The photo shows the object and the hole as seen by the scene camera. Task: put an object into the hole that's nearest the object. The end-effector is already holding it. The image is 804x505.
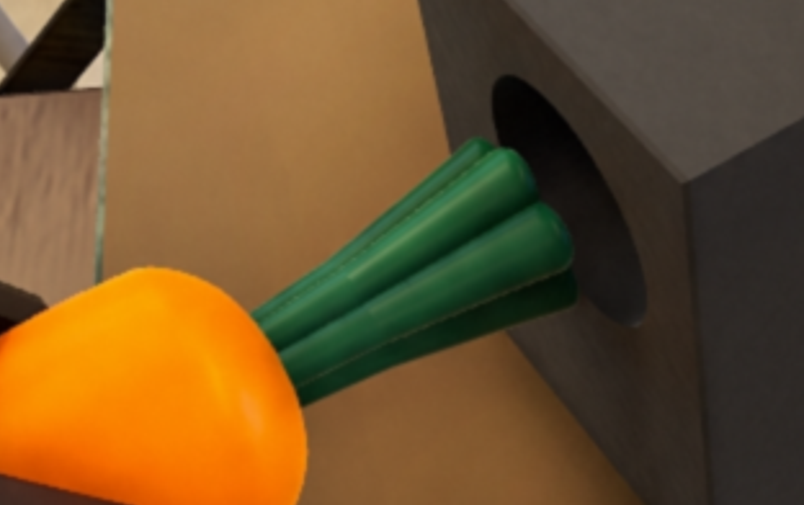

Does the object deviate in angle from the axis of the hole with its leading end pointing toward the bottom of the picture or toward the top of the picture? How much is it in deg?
up, 1 degree
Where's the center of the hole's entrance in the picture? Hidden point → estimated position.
(566, 202)
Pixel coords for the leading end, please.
(537, 214)
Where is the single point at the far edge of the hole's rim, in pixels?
(532, 220)
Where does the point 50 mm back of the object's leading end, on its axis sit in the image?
(107, 456)
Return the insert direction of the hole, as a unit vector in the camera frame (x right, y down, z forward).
[0.86, -0.46, 0.23]
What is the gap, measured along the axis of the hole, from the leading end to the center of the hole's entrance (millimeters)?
4 mm
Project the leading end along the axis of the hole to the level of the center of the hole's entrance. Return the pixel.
(569, 196)
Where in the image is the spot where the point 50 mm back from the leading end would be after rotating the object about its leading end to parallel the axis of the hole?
(104, 451)
